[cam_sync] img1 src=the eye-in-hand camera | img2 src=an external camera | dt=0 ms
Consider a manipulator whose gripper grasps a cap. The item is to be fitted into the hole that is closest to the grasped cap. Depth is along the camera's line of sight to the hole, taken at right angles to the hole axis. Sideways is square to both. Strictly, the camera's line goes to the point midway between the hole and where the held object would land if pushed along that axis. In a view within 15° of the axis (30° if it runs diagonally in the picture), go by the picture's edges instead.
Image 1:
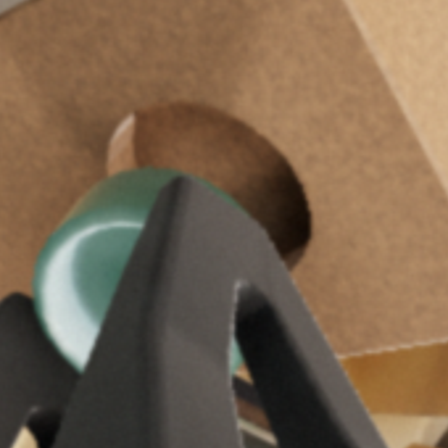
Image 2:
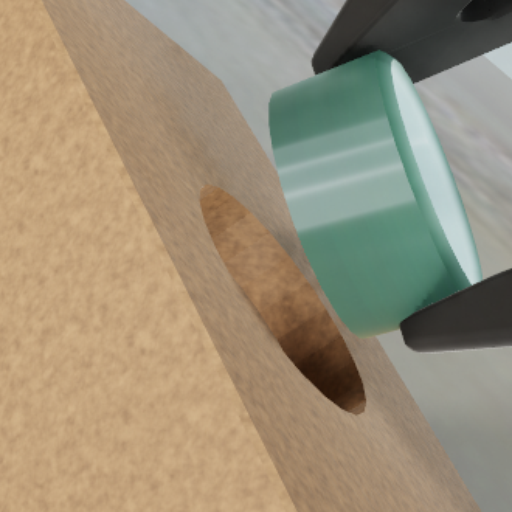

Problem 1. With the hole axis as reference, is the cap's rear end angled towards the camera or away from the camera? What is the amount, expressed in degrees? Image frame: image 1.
15° towards

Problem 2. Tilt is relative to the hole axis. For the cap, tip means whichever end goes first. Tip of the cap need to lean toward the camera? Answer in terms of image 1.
Yes

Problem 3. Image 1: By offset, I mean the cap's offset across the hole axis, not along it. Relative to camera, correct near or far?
Near

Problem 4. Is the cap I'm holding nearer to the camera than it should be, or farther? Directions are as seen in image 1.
It's farther than it should be.
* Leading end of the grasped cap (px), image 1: (165, 265)
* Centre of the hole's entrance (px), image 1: (205, 200)
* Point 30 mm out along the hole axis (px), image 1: (90, 349)
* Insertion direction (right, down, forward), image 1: [0.42, -0.60, 0.68]
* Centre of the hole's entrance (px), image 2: (283, 294)
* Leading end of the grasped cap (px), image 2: (323, 212)
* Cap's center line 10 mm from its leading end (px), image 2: (418, 180)
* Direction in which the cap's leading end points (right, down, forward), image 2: [-0.82, 0.32, 0.47]
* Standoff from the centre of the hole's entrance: 9 mm
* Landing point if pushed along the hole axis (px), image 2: (254, 258)
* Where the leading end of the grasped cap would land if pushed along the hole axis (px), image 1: (195, 225)
